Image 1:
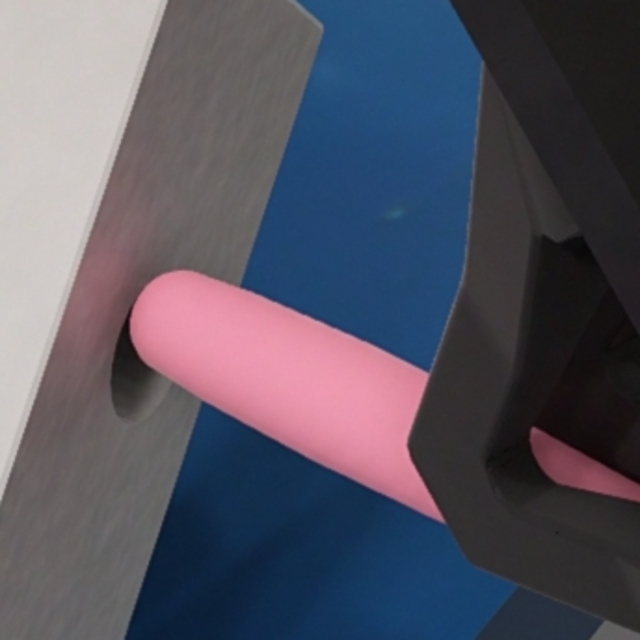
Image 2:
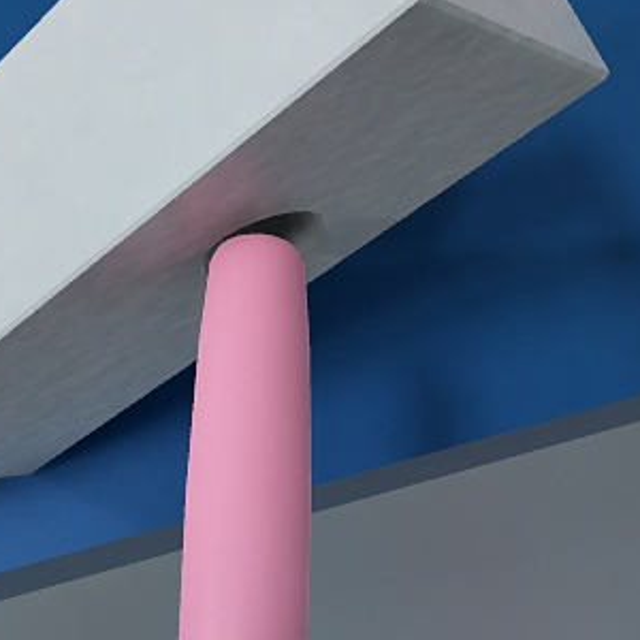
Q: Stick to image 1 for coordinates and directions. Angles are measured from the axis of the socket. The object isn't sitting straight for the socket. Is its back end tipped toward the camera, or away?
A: Toward
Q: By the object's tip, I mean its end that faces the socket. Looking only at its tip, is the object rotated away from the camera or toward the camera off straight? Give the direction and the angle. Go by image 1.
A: Away from the camera, 21°
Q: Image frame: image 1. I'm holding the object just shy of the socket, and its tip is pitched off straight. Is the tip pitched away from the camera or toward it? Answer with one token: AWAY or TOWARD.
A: AWAY
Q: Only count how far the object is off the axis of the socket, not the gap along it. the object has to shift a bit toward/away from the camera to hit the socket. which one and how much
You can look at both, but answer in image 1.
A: away, 6.9 mm
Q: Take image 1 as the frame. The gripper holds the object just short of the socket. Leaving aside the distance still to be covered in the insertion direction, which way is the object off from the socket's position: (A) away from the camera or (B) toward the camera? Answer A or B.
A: B
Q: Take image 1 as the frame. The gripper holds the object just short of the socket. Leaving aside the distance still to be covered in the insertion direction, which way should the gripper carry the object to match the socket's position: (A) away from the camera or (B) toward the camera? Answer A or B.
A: A
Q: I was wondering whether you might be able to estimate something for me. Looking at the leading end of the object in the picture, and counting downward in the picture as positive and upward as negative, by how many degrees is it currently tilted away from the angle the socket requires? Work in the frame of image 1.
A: -7°
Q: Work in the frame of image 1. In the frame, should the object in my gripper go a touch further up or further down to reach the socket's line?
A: down
